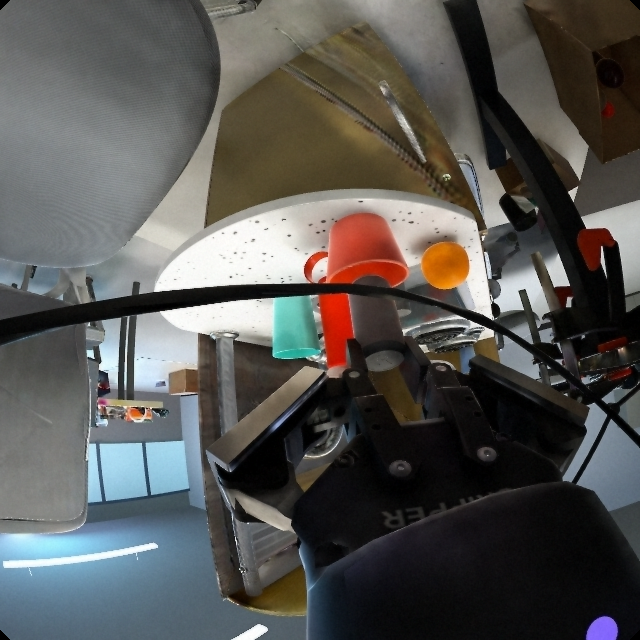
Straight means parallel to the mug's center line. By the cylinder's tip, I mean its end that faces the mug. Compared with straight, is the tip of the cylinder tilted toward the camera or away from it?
The tip is tilted 21° away from the camera.
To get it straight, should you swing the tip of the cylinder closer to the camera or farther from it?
closer
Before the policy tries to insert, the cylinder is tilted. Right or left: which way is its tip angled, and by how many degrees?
Left, 2 degrees
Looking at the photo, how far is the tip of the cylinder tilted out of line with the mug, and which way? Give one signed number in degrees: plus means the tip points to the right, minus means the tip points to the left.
-2°
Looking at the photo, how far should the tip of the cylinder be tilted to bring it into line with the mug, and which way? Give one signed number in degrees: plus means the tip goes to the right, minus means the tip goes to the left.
2°
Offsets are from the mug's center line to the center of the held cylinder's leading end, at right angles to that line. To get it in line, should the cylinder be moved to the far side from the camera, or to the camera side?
To the far side from the camera, 14.1 mm.
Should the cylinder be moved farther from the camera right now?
Yes
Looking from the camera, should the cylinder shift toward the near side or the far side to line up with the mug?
Far side
